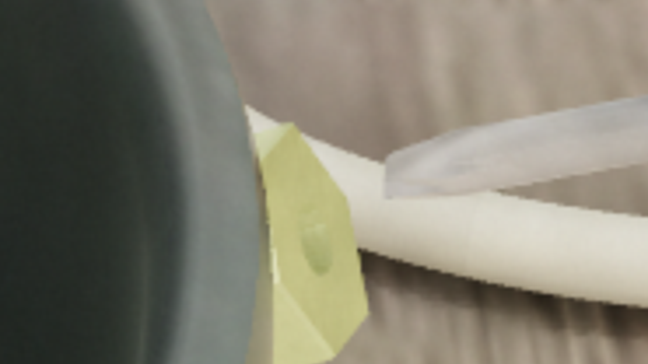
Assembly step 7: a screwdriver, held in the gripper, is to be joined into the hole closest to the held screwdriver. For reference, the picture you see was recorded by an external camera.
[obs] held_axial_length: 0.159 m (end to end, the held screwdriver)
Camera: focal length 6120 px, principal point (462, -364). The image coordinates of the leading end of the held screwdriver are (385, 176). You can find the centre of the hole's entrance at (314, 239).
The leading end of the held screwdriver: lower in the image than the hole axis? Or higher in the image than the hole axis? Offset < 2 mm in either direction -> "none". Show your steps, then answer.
Leading end at (385, 176), hole at (314, 239)
Gap along the axis ≈ 8.3 mm
Pushed straight in, it lands at (301, 202)
Its miss has a component of 39.2 px up in the image
Scale that way ≈ 11.28 px/mm
Offset = 39.2 / 11.28 = 3.5 mm
Answer: Higher
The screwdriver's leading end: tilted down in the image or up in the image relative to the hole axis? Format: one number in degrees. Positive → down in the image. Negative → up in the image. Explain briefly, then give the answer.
Leading end at (385, 176)
10 mm back along its center line: (492, 157)
If it were straight, that would be at (487, 146)
The difference has a component of 11.9 px down in the image
At about 11.39 px/mm, that's 11.9 / 11.39 = 1.0 mm
Its tail end leans asin(1.0 / 10) = 6° that way, so its leading end points up in the image
Answer: -6
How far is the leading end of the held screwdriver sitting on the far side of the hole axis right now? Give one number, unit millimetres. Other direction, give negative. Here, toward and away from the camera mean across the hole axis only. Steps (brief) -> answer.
Leading end at (385, 176), hole at (314, 239)
Gap along the axis ≈ 8.3 mm
Pushed straight in, it lands at (301, 202)
Its miss has a component of 1.9 px toward the camera
Scale that way ≈ 4.2 px/mm
Offset = 1.9 / 4.2 = 0.5 mm
Answer: -0.5
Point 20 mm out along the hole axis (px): (517, 178)
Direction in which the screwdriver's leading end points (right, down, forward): [-0.95, 0.20, 0.25]
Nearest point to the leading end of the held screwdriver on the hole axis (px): (398, 214)
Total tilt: 8°
